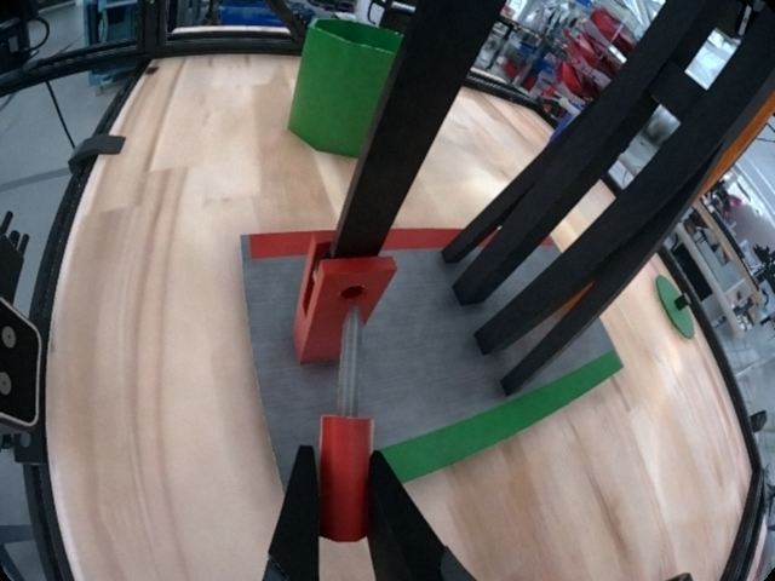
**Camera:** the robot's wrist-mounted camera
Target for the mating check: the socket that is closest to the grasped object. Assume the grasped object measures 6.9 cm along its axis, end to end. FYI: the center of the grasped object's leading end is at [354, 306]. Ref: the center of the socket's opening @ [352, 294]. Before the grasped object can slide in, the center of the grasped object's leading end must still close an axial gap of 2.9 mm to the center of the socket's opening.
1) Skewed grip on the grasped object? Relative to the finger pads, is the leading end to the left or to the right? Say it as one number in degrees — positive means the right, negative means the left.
+1
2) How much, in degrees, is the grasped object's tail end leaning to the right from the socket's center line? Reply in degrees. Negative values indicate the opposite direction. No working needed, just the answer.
-21
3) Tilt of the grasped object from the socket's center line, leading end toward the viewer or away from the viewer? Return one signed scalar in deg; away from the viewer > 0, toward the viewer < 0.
-8
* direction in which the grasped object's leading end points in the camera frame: [0.04, -0.94, 0.35]
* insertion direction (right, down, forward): [-0.31, -0.84, 0.45]
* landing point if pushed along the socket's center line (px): [352, 298]
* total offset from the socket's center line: 2.1 mm
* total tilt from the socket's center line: 22°
